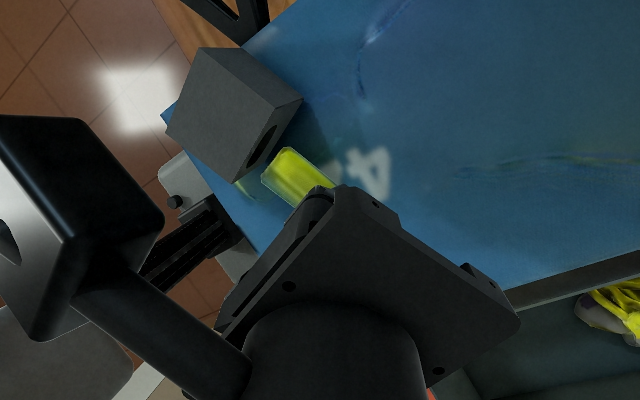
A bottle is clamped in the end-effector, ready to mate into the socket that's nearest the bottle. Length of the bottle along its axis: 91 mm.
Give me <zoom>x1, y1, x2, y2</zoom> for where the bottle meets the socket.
<zoom>210, 70, 340, 200</zoom>
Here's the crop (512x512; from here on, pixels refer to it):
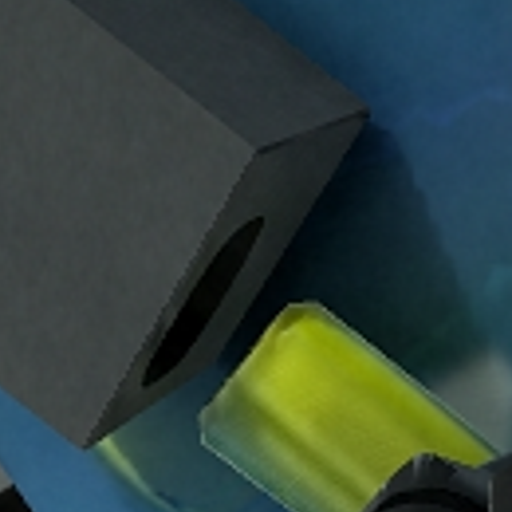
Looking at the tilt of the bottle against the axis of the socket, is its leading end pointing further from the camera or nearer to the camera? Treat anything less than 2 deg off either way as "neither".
nearer
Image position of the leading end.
(242, 361)
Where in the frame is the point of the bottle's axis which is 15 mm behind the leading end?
(324, 425)
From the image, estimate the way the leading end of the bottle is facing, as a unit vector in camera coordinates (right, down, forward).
[-0.77, -0.60, -0.21]
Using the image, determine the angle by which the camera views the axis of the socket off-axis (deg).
78
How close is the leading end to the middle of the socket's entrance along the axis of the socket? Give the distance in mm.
9.1 mm
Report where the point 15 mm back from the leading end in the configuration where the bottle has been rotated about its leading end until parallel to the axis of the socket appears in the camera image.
(324, 425)
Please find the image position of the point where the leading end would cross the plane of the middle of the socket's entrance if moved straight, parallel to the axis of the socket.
(192, 321)
